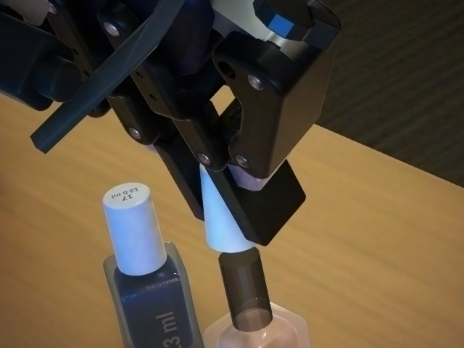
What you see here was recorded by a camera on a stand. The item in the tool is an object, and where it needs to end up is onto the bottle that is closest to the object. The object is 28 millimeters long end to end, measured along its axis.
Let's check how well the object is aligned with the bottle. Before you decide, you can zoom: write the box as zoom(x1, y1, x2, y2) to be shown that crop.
zoom(180, 170, 280, 270)
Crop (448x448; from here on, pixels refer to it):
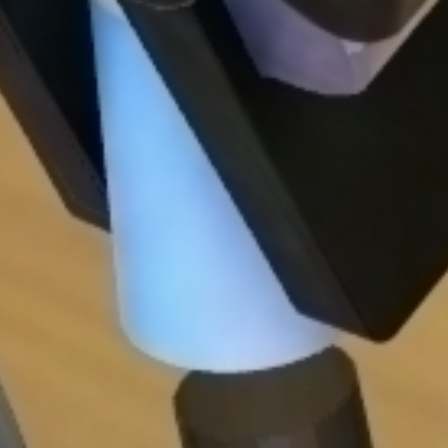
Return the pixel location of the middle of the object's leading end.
[243, 307]
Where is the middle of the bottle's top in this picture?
[264, 387]
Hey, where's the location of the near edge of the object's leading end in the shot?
[257, 371]
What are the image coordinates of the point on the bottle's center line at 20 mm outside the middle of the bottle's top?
[212, 149]
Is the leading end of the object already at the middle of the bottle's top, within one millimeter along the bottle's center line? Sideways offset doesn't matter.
no
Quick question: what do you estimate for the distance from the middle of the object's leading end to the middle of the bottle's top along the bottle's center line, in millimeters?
7.1 mm
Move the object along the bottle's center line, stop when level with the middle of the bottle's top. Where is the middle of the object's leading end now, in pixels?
[261, 391]
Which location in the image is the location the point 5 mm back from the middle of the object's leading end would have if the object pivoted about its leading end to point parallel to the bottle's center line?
[230, 248]
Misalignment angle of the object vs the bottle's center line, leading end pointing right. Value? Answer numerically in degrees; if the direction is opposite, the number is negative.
-6
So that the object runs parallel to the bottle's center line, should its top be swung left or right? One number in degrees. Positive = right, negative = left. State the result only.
-6
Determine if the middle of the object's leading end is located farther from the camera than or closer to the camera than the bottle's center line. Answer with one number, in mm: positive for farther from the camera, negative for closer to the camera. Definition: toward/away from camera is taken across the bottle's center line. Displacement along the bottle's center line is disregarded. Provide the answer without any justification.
-0.4
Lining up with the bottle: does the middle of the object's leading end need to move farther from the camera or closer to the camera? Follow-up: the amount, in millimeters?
farther, 0.4 mm
